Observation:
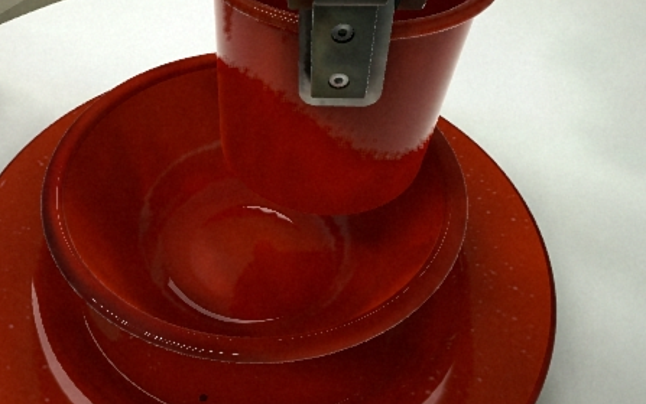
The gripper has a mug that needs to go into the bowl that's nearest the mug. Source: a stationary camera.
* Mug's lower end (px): (319, 143)
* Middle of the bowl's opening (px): (249, 164)
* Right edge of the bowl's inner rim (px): (444, 176)
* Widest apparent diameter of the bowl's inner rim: 387 px
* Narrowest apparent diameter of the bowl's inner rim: 279 px
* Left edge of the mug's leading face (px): (223, 136)
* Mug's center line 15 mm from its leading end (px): (323, 115)
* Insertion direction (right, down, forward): [0.03, 0.72, 0.69]
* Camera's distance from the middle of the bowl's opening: 23.3 cm
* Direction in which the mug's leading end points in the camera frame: [0.01, 0.72, 0.69]
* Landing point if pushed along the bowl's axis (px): (318, 150)

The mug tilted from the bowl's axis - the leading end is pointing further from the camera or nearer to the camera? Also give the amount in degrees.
0°

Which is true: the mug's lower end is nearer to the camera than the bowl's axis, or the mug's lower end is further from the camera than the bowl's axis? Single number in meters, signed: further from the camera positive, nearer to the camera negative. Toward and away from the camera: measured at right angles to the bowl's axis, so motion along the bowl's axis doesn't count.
+0.010

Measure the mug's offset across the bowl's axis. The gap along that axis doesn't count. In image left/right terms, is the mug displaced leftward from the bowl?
No

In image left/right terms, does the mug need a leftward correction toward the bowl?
Yes

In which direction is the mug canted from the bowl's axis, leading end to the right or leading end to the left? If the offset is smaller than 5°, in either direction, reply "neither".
neither
